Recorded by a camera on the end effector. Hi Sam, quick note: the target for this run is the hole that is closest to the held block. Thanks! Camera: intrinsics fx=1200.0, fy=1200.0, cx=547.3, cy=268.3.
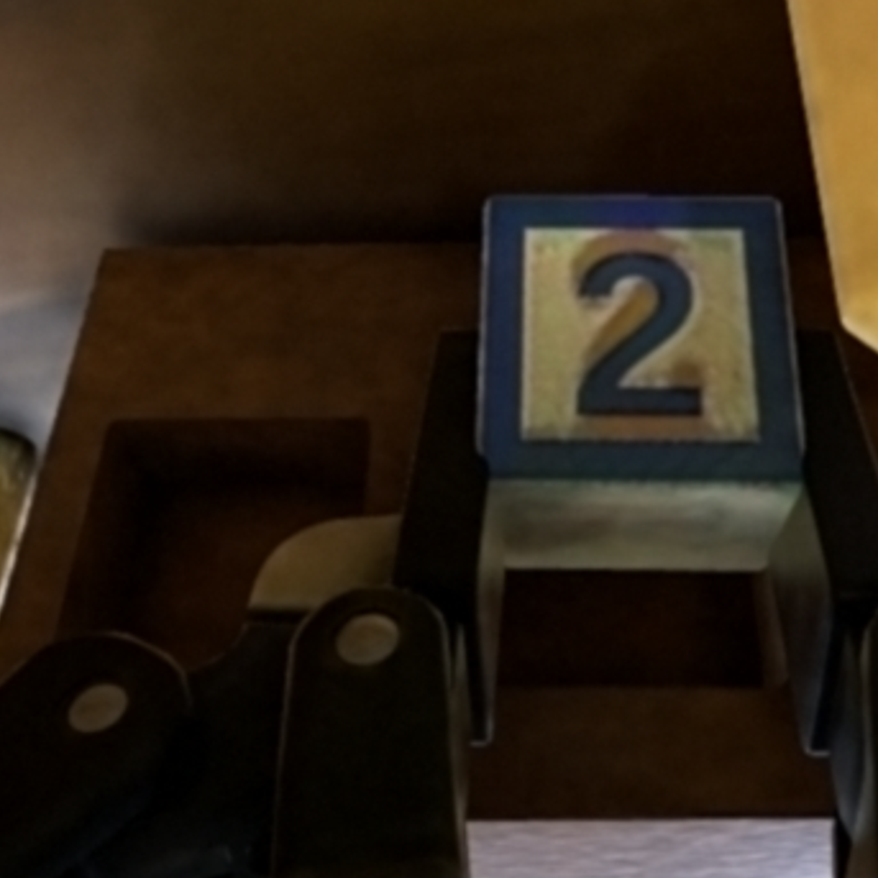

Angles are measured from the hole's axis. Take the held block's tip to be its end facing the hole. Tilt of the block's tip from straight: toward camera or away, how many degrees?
Away, 9°
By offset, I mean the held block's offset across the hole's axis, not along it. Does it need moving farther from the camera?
No.
